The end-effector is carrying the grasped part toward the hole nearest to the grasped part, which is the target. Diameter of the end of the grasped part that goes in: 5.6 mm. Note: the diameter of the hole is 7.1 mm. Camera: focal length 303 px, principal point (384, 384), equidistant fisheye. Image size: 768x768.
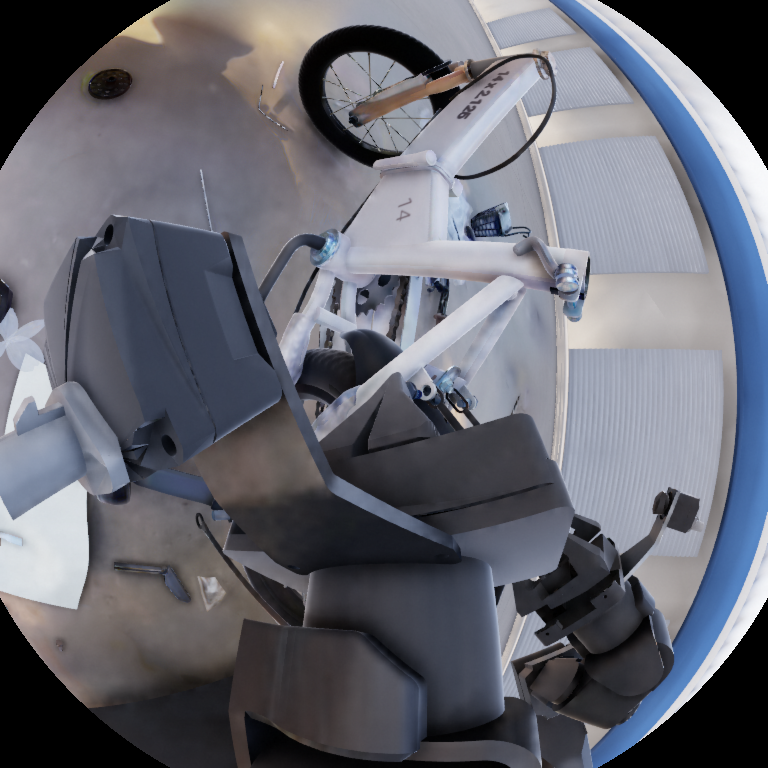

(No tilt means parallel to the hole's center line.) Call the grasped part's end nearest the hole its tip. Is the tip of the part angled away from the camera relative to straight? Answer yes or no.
yes
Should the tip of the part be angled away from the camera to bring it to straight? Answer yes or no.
no
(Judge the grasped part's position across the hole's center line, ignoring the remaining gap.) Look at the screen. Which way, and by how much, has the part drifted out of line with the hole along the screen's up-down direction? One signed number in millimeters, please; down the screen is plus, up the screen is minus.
+3.5 mm
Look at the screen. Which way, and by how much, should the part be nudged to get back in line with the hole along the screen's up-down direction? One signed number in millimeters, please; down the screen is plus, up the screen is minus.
-3.5 mm
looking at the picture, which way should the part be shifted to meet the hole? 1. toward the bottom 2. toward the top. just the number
2
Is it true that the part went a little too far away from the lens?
Yes
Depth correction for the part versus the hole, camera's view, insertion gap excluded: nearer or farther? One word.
nearer
